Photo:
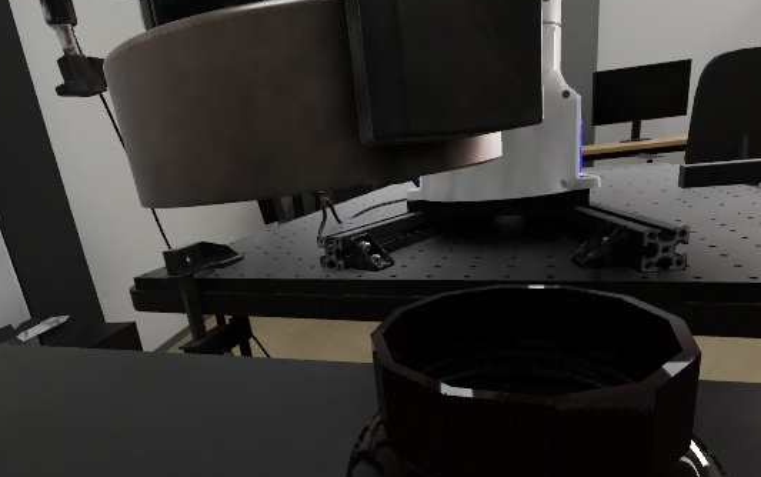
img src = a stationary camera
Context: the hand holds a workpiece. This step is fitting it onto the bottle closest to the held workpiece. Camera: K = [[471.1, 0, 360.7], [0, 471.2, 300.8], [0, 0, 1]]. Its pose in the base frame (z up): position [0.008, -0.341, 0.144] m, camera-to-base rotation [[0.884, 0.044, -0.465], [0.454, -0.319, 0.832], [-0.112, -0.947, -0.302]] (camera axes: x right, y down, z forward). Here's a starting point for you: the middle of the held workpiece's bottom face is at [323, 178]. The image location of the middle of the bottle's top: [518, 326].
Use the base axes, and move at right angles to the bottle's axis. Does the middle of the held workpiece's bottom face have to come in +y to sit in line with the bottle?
yes
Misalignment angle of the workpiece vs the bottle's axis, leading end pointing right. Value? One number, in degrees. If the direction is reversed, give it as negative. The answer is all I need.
1
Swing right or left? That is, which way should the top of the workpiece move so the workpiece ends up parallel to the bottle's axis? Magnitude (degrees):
right, 1°
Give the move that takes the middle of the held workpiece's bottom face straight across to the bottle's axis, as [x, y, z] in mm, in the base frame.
[28.2, 7.7, 0.0]
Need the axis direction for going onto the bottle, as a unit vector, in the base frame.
[0.00, 0.00, -1.00]
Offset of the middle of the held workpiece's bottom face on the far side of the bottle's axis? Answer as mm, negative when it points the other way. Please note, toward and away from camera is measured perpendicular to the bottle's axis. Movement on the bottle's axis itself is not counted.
3
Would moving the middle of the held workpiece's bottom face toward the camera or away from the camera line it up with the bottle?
toward
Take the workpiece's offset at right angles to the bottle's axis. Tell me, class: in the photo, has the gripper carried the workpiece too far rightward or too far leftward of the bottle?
It has carried it too far leftward.
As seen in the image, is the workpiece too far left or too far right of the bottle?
Too far left
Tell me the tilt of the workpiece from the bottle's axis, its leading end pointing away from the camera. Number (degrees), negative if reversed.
0
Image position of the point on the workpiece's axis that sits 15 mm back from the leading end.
[308, 75]
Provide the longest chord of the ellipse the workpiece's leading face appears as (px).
362 px
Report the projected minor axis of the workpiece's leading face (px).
20 px
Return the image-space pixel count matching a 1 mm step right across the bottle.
6.4
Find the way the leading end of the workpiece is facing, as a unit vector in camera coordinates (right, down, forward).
[0.13, 0.94, 0.31]
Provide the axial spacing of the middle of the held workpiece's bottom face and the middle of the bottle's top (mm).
26 mm
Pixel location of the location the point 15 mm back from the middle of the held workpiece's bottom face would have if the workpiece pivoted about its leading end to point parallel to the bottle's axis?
[310, 75]
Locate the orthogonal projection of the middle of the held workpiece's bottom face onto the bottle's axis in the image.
[516, 157]
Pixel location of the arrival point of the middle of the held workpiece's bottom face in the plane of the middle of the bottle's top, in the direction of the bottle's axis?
[344, 331]
